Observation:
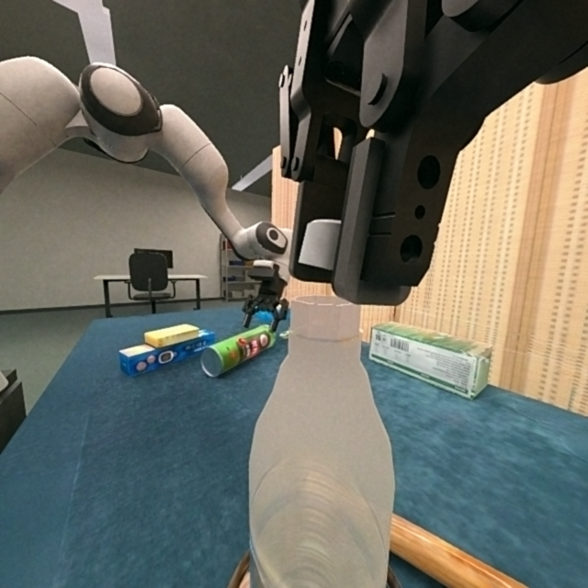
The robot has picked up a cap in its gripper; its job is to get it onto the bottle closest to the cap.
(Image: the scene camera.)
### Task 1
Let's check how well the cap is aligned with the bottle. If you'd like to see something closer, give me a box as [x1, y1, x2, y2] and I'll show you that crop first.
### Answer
[280, 200, 450, 370]
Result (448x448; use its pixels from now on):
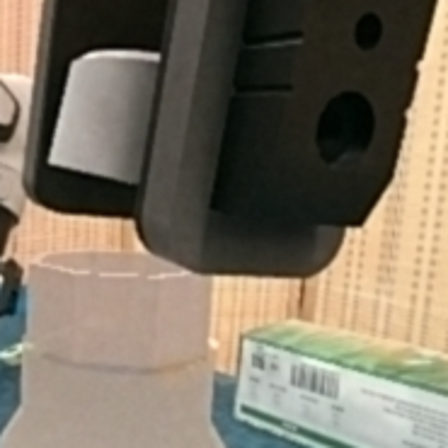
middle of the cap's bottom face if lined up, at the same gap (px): (121, 188)
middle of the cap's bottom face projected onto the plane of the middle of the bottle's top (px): (156, 262)
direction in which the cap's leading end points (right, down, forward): [-0.23, 0.96, 0.14]
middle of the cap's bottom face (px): (159, 189)
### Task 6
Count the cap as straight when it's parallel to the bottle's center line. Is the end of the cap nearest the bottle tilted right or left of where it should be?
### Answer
left
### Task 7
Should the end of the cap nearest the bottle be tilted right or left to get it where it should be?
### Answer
right
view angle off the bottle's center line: 82°
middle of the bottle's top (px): (118, 261)
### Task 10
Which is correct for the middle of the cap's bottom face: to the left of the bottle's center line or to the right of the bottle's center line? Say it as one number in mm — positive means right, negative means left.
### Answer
5.0
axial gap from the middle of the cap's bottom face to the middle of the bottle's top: 9.8 mm
